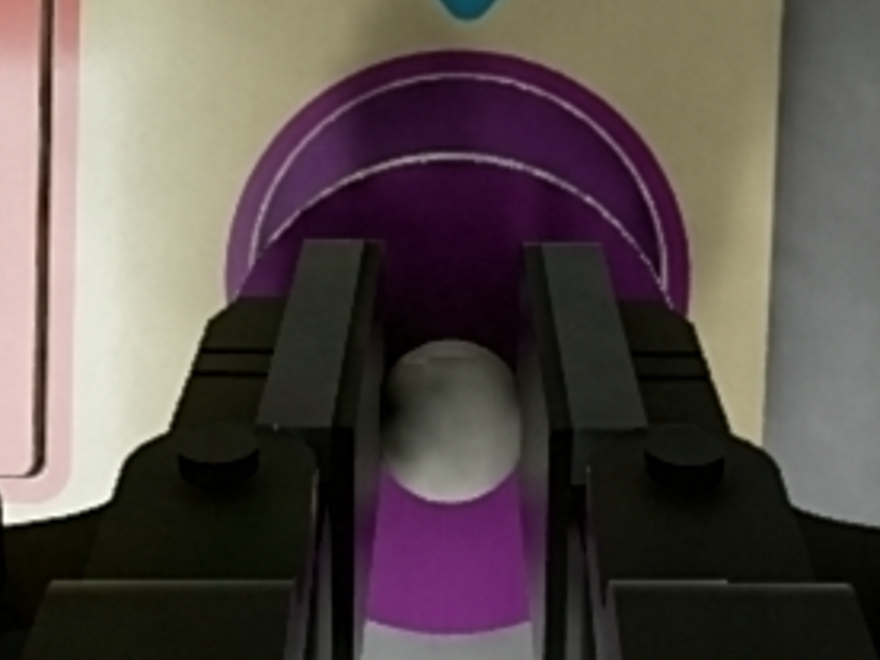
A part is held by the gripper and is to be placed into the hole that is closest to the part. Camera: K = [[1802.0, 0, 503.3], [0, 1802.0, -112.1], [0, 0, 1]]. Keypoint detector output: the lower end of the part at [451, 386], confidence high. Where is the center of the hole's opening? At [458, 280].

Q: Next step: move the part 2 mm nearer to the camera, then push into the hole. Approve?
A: No. Swing the part's tail end 4.8° further from the camera, pivoting on its leading end. Then make that move, and slide it straight in.
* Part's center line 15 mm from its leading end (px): [449, 434]
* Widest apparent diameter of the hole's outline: 412 px
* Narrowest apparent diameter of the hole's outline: 398 px
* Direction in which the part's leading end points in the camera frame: [-0.02, 0.02, 1.00]
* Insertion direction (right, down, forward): [-0.01, -0.07, 1.00]
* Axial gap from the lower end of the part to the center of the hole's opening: 26 mm
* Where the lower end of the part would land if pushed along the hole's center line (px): [456, 301]
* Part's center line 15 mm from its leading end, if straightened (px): [447, 449]
